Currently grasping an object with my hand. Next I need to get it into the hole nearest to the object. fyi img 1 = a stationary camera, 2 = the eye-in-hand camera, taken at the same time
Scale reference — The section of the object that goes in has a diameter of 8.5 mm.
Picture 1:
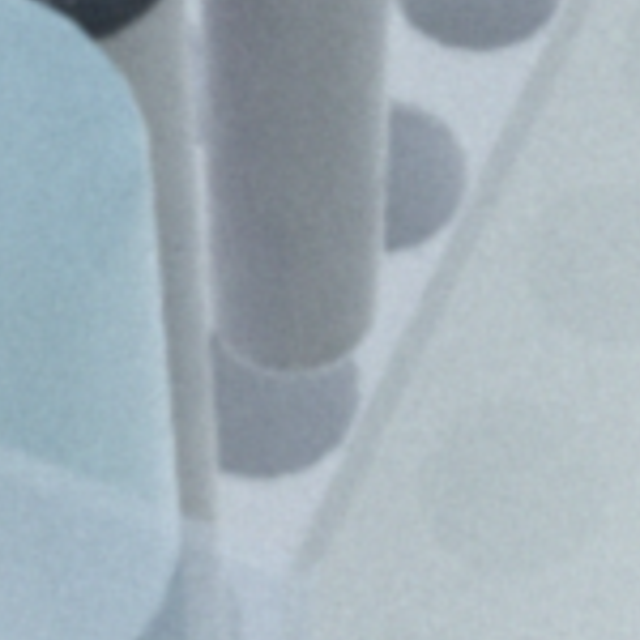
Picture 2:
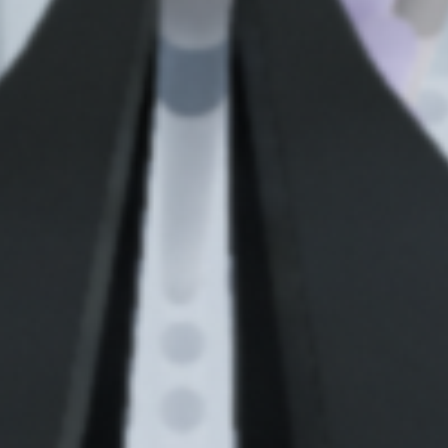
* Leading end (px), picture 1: [294, 315]
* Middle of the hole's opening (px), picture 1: [264, 390]
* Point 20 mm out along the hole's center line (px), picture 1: [257, 184]
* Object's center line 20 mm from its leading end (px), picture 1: [295, 63]
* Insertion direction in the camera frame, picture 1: [-0.12, 0.63, 0.77]
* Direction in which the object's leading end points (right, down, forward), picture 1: [-0.12, 0.71, 0.70]
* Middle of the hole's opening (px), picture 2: [182, 278]
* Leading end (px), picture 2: [180, 285]
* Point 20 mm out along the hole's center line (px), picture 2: [180, 241]
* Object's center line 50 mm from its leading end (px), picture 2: [184, 209]
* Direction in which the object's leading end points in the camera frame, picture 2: [-0.05, 0.26, 0.97]
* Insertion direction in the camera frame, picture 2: [-0.02, 0.35, 0.94]
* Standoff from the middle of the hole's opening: 3.3 mm
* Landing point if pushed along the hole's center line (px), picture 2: [180, 291]
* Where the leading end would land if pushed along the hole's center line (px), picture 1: [294, 346]

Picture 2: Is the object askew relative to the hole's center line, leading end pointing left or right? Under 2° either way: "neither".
neither

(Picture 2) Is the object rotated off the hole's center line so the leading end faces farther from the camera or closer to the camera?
Farther

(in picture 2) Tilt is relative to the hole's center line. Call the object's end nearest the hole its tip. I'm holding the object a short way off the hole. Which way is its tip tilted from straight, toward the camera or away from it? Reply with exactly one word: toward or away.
away

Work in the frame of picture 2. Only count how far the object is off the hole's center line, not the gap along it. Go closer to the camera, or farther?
Farther.

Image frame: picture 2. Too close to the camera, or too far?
Too close.

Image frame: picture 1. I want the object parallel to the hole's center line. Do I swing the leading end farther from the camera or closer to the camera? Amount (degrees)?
Farther, 6°

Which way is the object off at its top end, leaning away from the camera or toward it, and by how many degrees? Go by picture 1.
Away from the camera, 6°
